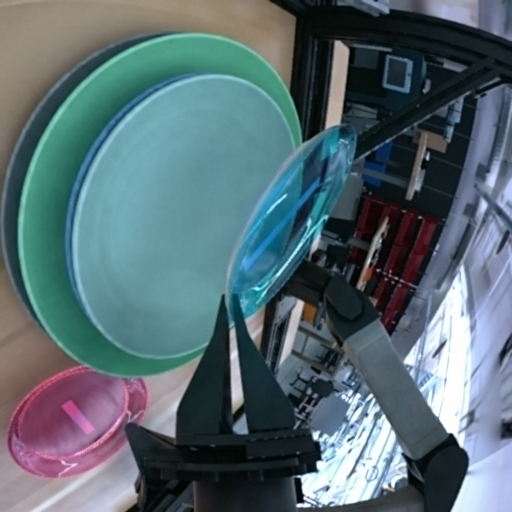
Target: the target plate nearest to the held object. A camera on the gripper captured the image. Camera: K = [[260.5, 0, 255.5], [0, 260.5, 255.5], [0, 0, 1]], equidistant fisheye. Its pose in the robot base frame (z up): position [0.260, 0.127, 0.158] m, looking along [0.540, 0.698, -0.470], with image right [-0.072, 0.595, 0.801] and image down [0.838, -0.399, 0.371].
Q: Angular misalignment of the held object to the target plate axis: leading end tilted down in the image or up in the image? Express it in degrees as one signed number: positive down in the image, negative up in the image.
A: -10
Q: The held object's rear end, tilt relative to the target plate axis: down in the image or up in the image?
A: Down
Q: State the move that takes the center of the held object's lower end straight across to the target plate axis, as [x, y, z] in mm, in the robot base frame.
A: [4.7, -38.0, 0.0]
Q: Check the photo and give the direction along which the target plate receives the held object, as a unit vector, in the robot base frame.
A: [0.00, 0.00, -1.00]
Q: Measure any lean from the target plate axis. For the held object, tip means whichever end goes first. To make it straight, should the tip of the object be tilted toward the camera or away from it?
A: The tip should be tilted 9° away from the camera.
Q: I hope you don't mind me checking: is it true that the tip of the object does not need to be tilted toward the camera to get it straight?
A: Yes
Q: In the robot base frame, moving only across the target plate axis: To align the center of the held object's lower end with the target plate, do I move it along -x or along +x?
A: +x
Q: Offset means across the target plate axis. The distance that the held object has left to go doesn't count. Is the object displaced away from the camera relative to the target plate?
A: Yes
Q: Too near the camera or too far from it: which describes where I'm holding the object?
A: Too far from it.
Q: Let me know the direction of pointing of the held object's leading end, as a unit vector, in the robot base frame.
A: [-0.23, -0.05, -0.97]
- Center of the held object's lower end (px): [285, 219]
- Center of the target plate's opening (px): [221, 230]
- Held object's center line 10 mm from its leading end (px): [297, 226]
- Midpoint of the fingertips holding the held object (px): [231, 299]
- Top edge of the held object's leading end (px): [329, 145]
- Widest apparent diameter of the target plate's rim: 288 px
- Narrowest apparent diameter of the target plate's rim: 197 px
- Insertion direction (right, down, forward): [-0.80, -0.37, 0.47]
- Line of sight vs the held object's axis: 74°
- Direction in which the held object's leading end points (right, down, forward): [-0.79, -0.54, 0.30]
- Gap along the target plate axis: 2.6 cm
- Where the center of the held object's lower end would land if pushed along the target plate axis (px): [256, 208]
